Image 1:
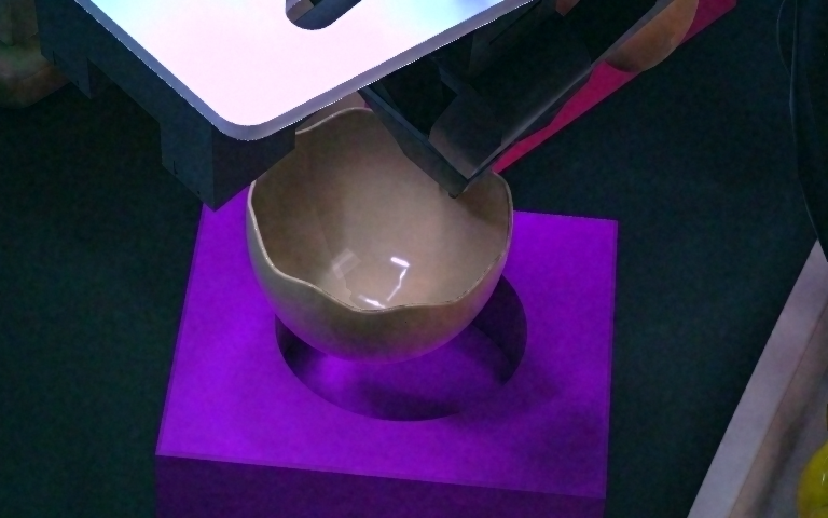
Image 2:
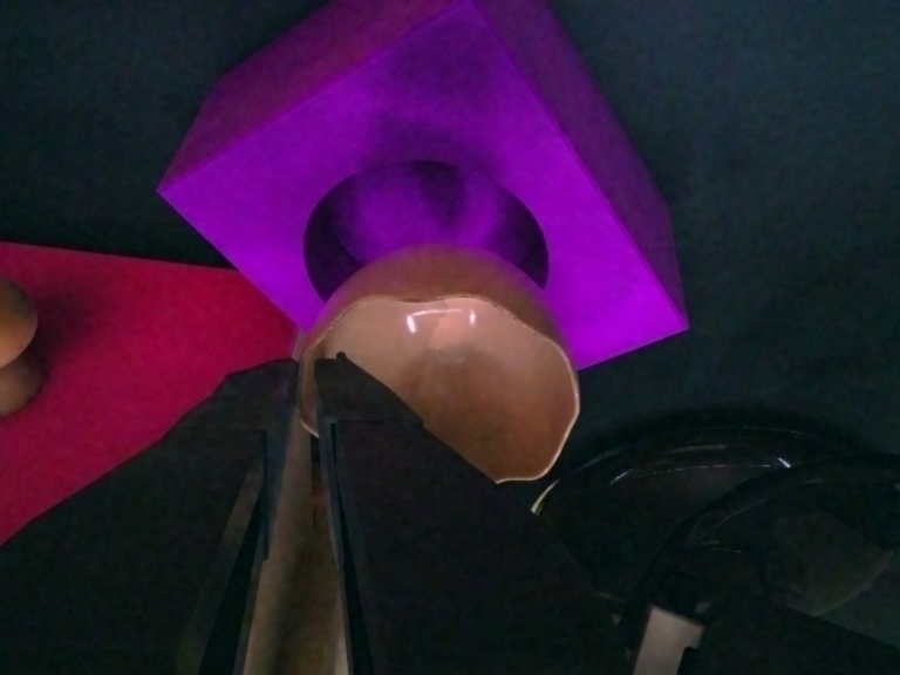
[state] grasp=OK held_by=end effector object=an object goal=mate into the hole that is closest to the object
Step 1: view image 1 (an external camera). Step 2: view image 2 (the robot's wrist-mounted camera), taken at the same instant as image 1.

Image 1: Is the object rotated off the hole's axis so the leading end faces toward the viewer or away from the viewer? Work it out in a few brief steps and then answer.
If it were straight, the object would be seen about 42° from end-on
It's seen about 40° from end-on
Its rear end leans 42 - 40 = 2° toward the viewer, so its leading end points away from the viewer
=> away

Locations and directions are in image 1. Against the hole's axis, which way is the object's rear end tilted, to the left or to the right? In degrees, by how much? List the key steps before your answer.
Leading end at (364, 316)
30 mm back along its center line: (381, 204)
If it were straight, that would be at (371, 196)
The difference has a component of 11.1 px to the right
At about 5.95 px/mm, that's 11.1 / 5.95 = 1.9 mm
Its rear end leans asin(1.9 / 30) = 4° that way, so its leading end points to the left
=> right, 4°

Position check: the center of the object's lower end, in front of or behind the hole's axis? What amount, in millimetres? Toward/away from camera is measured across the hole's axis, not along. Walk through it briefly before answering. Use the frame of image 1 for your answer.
Image 1: leading end at (364, 316), hole at (401, 324)
Image 2: leading end at (449, 294), hole at (425, 265)
Let g be the gap along the axis, d the offset away from image 1's camera, and s the offset to the right in image 1
s ≈ -6.6 mm
In image 1 it looks 0.9 mm out along the axis: 0.67 g + 0.74 d + 0.01 s = 0.9
In image 2 it looks 5.2 mm across the axis (right is positive): -0.72 d - 0.7 s = 5.2
Solving: g = 2.3 mm, d = -0.8 mm
=> in front, 0.8 mm
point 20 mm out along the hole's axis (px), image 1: (406, 246)
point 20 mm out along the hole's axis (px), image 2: (413, 342)
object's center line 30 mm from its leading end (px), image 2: (435, 410)
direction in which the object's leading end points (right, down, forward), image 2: [0.07, -0.64, 0.76]
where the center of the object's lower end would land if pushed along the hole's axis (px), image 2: (450, 286)
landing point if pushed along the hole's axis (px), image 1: (363, 325)
